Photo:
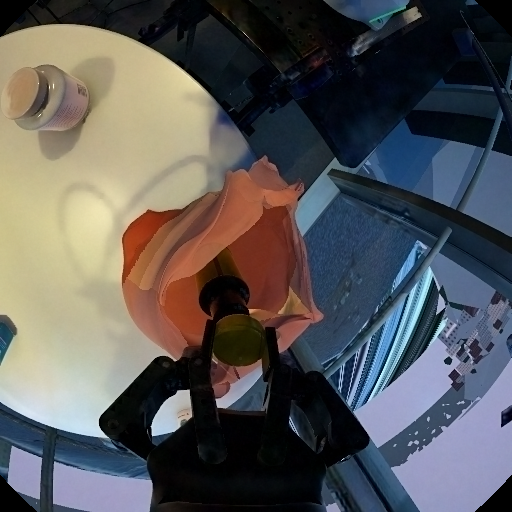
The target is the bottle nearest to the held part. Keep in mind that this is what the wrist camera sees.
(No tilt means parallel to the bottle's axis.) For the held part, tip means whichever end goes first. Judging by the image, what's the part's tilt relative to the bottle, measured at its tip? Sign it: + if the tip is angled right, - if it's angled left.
13°
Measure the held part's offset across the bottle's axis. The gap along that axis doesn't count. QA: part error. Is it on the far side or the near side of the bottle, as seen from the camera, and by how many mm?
Near side, 4.4 mm
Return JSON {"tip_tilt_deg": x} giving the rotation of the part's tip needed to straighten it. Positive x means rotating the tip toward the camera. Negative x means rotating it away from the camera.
{"tip_tilt_deg": 10}
